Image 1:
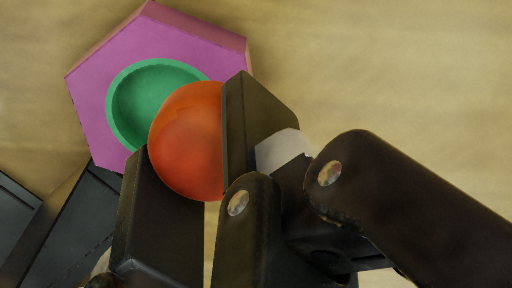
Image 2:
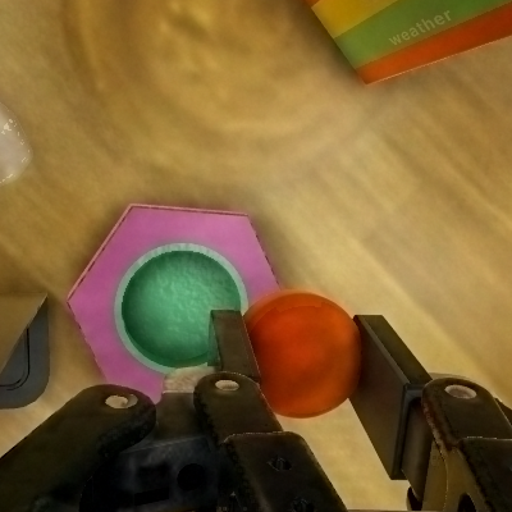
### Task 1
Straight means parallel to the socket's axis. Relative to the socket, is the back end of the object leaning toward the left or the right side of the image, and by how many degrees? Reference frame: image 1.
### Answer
Toward the left side, 4 degrees

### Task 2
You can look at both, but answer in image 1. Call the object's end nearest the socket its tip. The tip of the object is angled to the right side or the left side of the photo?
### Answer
It is angled to the right side.

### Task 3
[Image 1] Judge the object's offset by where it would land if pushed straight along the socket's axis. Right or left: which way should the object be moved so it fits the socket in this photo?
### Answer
left

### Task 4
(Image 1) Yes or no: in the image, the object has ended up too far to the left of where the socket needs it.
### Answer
No

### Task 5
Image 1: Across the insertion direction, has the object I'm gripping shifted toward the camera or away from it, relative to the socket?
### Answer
It has shifted toward the camera.

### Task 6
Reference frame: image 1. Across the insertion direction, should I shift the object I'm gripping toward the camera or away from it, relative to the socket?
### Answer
I should shift it away from the camera.
